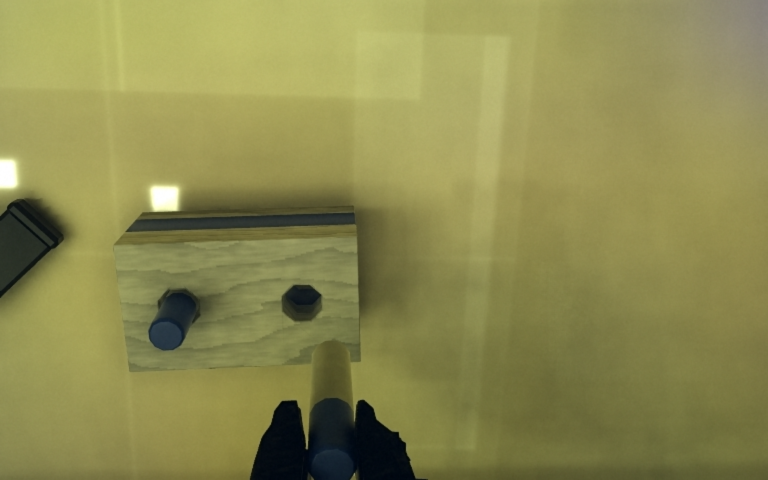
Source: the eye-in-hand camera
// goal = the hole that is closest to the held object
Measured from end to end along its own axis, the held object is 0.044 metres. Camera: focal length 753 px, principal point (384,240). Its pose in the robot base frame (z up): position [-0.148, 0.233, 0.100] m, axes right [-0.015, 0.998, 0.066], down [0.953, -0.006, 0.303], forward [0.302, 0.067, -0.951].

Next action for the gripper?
Shift the held object 8 mm left and 2 mm towards the camera. Then slide it straight in.
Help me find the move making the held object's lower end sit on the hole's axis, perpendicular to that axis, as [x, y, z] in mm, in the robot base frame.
[-2.0, -7.6, 0.0]
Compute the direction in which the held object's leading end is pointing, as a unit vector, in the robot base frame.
[0.01, -0.01, -1.00]
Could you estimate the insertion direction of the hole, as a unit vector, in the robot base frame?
[0.00, 0.00, -1.00]
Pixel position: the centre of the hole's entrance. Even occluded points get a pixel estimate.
(302,303)
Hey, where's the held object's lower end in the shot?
(331,357)
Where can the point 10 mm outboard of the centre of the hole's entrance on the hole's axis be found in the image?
(300,318)
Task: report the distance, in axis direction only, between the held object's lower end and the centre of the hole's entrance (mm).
28 mm
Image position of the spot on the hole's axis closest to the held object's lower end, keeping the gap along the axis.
(297,349)
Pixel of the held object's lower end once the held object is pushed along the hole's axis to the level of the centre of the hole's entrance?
(331,310)
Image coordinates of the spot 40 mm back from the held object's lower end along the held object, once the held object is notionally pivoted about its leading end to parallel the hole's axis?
(330,457)
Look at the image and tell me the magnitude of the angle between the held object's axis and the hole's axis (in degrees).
1°
